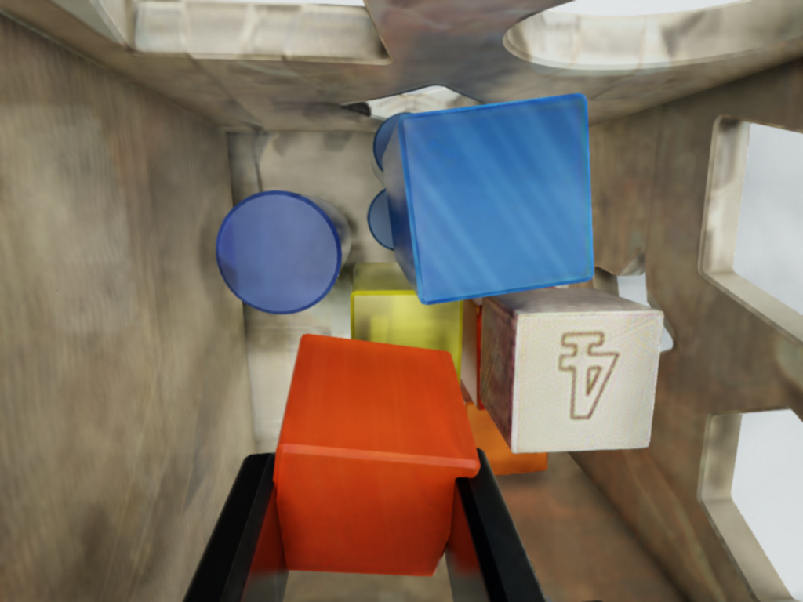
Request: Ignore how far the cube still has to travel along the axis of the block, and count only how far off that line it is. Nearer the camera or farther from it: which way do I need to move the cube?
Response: Nearer the camera.

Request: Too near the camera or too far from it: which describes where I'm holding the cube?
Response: Too far from it.

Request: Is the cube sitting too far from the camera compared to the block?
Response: Yes

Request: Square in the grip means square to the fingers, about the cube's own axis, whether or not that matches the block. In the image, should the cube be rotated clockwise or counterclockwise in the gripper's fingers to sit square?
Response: counterclockwise

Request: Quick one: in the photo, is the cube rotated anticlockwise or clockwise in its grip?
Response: It's rotated clockwise in its grip.

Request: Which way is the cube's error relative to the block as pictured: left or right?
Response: Left

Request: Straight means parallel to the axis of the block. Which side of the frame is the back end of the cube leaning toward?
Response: Left

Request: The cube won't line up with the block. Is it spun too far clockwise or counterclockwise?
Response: It's spun 10° too far clockwise.

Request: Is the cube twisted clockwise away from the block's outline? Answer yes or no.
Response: Yes

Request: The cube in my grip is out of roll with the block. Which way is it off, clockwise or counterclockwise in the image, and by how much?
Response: Clockwise, by 10°.

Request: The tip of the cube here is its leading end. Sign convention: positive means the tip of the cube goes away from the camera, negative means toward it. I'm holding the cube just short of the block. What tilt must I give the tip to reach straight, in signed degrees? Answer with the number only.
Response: 18

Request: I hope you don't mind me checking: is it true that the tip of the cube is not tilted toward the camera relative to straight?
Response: No

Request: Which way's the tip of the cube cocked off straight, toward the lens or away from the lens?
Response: Toward
